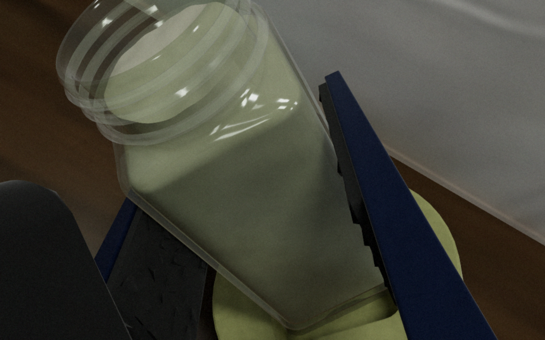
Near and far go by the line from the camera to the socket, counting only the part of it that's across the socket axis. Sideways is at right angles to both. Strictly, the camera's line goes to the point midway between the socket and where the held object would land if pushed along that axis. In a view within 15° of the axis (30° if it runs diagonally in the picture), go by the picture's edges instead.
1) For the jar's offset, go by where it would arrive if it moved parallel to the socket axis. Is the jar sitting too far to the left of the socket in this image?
No
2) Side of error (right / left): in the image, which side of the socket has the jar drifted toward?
Right
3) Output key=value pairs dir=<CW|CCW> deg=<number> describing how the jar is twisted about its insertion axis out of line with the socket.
dir=CCW deg=8
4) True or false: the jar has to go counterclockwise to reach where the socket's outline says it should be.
False.
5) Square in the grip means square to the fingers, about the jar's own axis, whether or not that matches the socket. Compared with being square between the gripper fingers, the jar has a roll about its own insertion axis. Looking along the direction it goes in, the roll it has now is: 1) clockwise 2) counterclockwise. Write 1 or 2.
2
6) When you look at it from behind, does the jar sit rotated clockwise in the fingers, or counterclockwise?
counterclockwise
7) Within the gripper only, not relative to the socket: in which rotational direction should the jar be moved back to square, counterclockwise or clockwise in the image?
Clockwise
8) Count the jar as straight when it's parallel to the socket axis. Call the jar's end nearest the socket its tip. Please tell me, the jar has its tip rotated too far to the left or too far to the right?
Too far to the right.
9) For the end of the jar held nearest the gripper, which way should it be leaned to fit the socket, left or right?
right
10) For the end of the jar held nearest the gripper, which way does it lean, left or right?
left
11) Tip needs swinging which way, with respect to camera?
Toward the camera.
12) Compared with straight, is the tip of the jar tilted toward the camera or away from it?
The tip is tilted 2° away from the camera.
